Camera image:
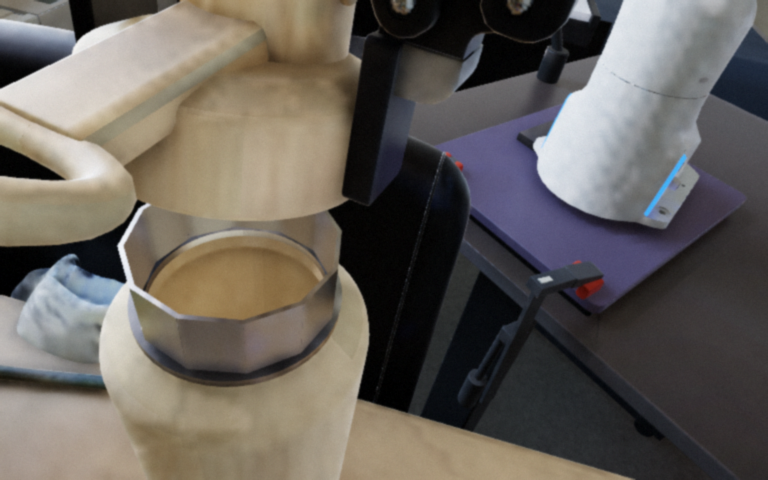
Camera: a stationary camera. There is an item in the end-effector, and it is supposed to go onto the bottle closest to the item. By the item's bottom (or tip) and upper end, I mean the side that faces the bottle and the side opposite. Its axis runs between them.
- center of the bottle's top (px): [236, 238]
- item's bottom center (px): [239, 149]
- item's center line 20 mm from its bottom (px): [242, 74]
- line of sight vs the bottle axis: 46°
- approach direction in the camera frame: [-0.15, 0.72, 0.68]
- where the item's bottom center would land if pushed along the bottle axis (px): [244, 229]
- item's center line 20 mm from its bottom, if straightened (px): [235, 78]
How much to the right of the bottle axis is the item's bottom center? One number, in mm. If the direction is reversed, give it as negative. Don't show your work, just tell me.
2.4
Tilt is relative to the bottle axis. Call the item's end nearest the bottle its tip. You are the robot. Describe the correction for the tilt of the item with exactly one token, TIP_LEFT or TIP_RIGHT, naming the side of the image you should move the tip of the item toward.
TIP_RIGHT
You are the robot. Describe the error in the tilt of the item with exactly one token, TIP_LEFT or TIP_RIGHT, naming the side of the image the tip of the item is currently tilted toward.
TIP_LEFT
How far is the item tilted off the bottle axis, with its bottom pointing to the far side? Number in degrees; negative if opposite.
-8
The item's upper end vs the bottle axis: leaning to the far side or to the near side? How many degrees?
8° to the far side
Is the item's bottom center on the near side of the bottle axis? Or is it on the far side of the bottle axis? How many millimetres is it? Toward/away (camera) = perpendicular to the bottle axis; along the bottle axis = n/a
3.7 mm to the far side
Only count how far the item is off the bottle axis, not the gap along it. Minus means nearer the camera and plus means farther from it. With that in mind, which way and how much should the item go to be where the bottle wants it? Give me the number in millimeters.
-3.7 mm
